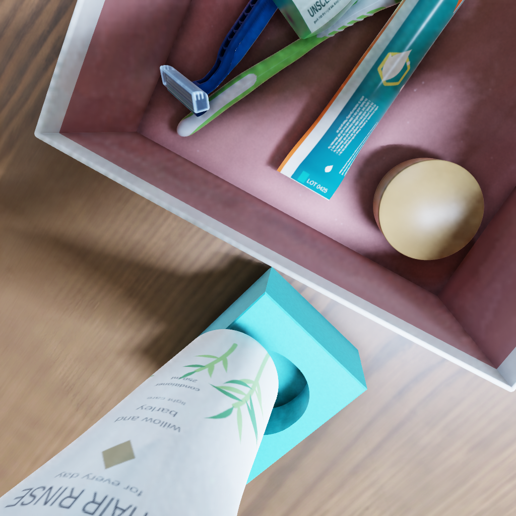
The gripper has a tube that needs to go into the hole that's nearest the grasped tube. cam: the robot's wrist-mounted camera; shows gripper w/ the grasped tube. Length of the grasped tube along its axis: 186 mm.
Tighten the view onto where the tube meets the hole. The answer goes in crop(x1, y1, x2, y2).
crop(80, 196, 400, 516)
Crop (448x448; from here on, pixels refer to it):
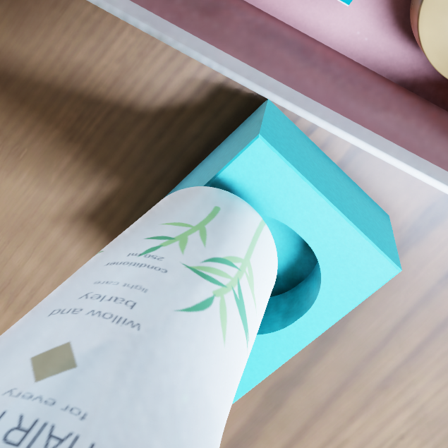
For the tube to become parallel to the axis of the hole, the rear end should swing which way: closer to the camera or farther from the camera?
farther
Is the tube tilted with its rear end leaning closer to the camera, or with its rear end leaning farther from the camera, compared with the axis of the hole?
closer
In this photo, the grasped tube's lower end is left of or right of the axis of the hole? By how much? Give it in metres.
left, 0.0150 m
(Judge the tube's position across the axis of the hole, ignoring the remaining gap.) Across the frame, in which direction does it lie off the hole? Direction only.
left
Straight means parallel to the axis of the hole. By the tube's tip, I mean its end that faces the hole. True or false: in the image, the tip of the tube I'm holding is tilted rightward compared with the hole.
True
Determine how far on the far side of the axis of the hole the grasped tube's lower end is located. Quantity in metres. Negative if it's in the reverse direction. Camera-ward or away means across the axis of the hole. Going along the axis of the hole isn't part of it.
-0.0105
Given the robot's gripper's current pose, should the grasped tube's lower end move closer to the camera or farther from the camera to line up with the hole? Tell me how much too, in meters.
farther, 0.0105 m
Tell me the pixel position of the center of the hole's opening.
(247, 275)
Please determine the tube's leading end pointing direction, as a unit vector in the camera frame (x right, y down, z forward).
[0.25, -0.15, 0.96]
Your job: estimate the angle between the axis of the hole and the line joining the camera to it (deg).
33°
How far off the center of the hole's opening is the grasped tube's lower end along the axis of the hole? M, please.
0.0095 m
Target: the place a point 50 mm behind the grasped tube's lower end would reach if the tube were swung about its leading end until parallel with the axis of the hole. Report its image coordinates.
(178, 352)
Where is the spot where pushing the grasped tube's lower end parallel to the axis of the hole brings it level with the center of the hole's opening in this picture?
(213, 239)
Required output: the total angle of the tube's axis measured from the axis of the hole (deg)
11°
